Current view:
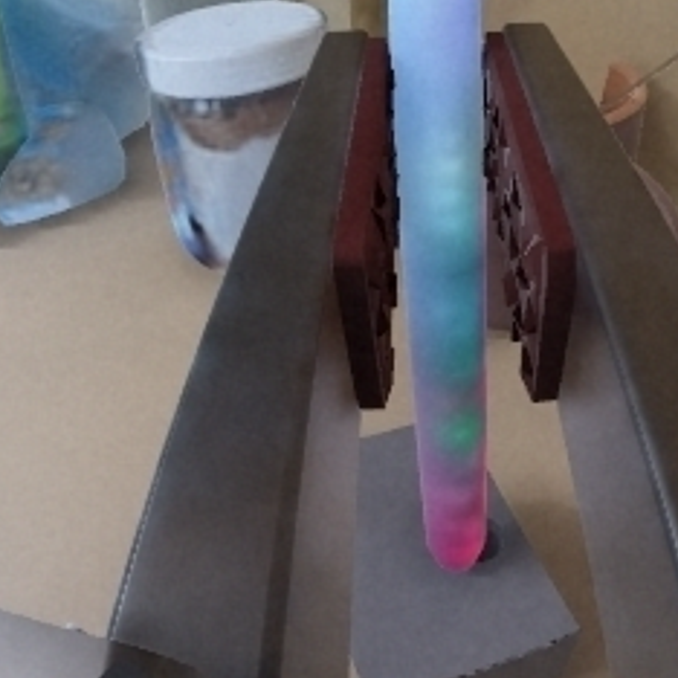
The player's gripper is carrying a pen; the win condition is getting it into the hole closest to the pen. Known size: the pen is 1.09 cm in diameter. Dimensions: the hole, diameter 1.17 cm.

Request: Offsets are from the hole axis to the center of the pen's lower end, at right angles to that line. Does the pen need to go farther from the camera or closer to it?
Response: Farther from the camera, by 5 mm.
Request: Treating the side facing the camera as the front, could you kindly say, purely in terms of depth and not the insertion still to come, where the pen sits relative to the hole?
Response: In front of it
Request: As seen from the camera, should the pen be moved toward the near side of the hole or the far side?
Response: far
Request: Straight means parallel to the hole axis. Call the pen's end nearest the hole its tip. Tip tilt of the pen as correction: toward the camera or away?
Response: As correction, the tip should be tilted 5° away from the camera.
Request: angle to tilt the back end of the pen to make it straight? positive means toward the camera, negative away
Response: +5°
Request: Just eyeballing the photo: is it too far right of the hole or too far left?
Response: It's too far left.
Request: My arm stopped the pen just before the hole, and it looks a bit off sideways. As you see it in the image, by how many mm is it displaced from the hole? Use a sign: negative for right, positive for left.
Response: +4 mm
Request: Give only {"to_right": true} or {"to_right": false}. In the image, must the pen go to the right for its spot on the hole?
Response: {"to_right": true}
